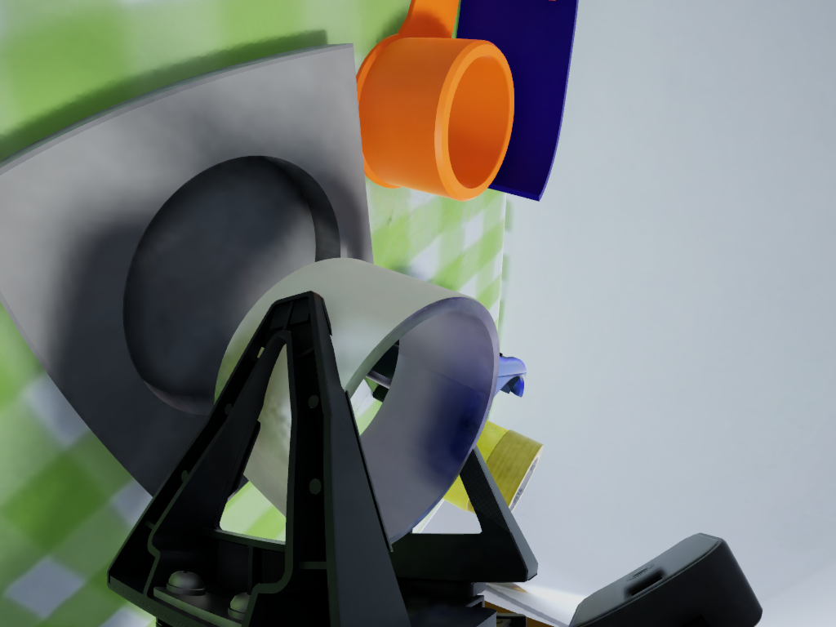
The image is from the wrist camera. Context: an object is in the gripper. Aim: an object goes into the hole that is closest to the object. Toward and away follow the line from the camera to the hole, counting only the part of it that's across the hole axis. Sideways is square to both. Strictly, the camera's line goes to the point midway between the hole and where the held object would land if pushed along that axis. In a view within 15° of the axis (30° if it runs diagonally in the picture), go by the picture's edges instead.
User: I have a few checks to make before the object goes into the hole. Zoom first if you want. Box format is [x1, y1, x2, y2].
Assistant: [0, 100, 510, 610]
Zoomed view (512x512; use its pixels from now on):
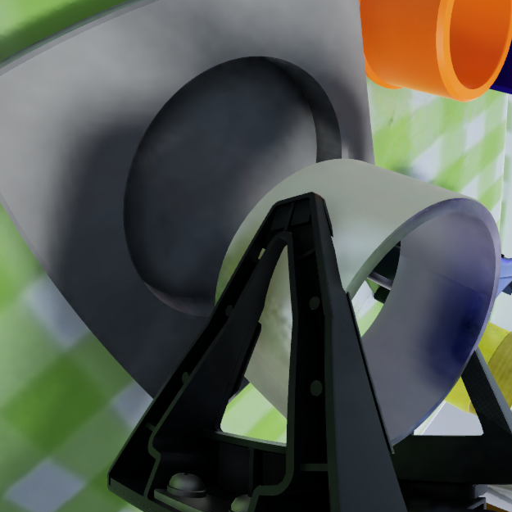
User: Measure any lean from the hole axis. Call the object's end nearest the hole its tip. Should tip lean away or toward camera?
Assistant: toward
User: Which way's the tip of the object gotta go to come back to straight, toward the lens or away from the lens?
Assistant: Toward
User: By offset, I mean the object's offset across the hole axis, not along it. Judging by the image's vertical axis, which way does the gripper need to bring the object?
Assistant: Up
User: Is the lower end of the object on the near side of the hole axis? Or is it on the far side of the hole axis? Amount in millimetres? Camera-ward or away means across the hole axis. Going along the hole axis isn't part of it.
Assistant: 27.3 mm to the far side
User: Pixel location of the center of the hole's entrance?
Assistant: [249, 195]
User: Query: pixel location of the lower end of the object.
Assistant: [325, 280]
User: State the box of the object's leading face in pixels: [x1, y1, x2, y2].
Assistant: [214, 158, 407, 385]
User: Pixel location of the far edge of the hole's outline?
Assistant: [318, 239]
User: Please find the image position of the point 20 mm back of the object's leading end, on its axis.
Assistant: [366, 306]
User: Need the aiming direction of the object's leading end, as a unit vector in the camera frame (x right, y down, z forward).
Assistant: [-0.77, -0.30, 0.57]
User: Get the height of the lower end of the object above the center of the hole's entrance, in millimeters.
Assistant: 24.0
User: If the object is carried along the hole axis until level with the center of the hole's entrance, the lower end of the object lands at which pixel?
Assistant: [279, 253]
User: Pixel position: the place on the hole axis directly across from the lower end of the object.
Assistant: [298, 220]
